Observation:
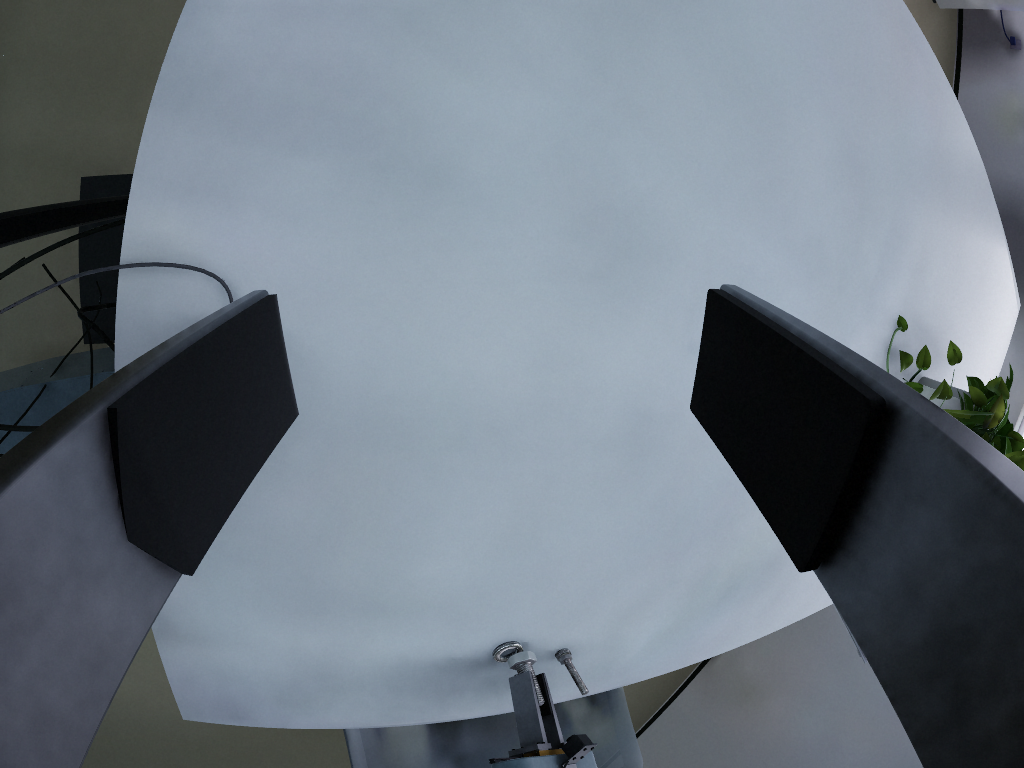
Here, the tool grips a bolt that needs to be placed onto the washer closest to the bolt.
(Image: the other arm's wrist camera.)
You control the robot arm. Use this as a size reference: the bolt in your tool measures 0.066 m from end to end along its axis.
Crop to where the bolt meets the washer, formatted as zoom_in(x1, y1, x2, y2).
zoom_in(450, 590, 550, 690)
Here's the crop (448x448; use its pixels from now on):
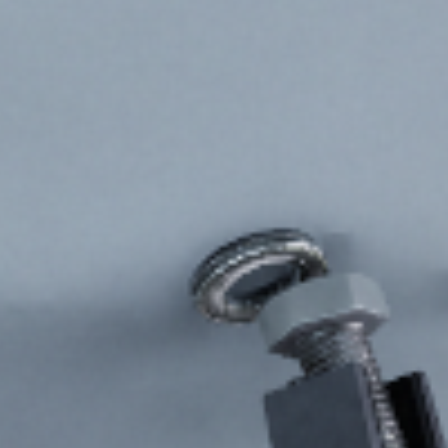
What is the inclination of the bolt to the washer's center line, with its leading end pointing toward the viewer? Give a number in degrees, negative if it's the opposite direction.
9
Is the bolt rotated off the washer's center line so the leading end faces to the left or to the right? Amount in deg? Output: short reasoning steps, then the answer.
Leading end at (316, 297)
10 mm back along its center line: (327, 329)
If it were straight, that would be at (330, 325)
The difference has a component of 4.8 px to the left
At about 3.81 px/mm, that's 4.8 / 3.81 = 1.3 mm
Its tail end leans asin(1.3 / 10) = 7° that way, so its leading end points to the right
Answer: 7 degrees right
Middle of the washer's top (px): (263, 286)
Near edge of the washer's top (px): (247, 255)
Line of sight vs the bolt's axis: 69 degrees
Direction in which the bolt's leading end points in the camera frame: [-0.27, -0.56, 0.79]
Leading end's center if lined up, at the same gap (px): (268, 297)
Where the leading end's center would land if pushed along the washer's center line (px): (311, 286)
